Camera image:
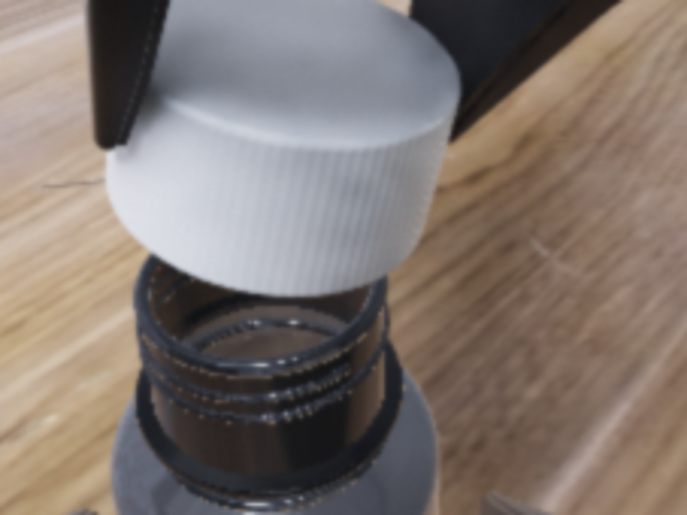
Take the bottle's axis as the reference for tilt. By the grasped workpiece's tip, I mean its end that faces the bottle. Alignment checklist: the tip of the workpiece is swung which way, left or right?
left
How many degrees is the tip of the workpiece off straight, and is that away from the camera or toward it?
4°, away from the camera
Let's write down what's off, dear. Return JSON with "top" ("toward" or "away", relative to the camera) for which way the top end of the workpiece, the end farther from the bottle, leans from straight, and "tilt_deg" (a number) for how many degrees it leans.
{"top": "toward", "tilt_deg": 4}
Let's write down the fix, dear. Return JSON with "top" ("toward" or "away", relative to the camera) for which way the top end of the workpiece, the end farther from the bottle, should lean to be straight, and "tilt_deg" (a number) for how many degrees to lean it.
{"top": "away", "tilt_deg": 4}
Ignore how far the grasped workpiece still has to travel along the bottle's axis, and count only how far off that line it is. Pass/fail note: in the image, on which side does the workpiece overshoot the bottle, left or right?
Right
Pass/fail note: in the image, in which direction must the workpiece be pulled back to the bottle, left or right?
Left
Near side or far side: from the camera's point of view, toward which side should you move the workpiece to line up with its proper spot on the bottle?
Far side
